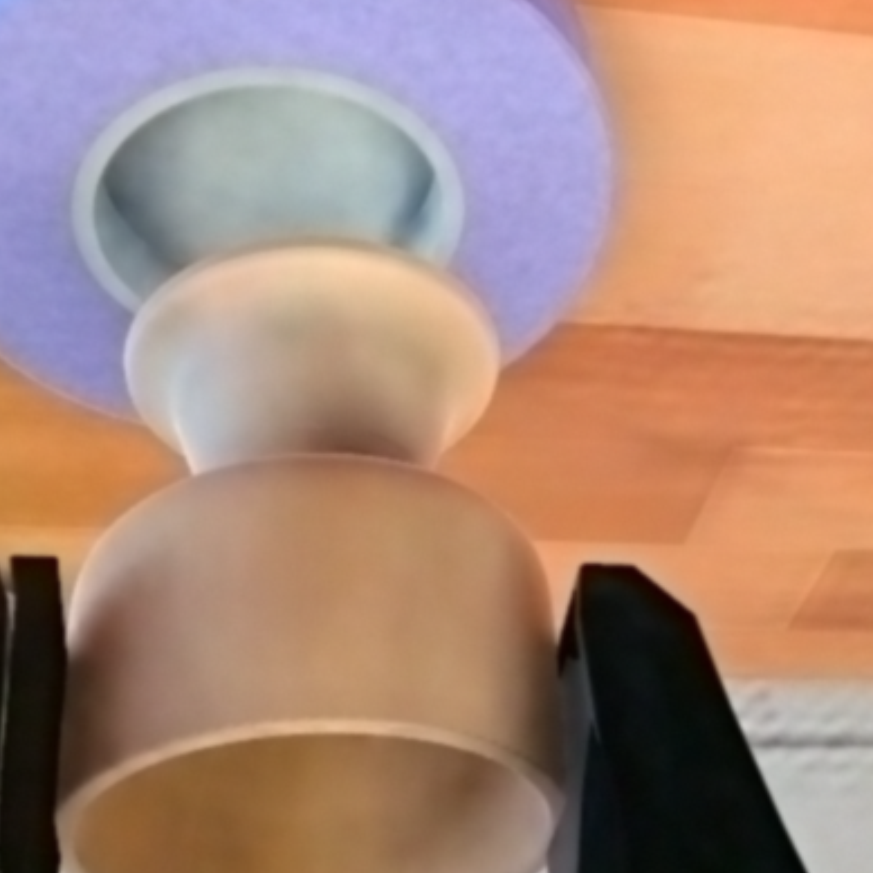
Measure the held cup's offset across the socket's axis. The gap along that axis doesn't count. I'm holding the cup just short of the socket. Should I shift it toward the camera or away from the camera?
I should shift it away from the camera.
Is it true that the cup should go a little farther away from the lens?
Yes
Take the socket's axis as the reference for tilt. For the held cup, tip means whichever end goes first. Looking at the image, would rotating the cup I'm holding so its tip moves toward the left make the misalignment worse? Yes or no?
No
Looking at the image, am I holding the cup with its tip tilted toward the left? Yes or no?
No
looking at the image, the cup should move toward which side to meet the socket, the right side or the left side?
the left side
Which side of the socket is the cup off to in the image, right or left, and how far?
Right, 4.8 mm
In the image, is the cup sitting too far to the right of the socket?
Yes
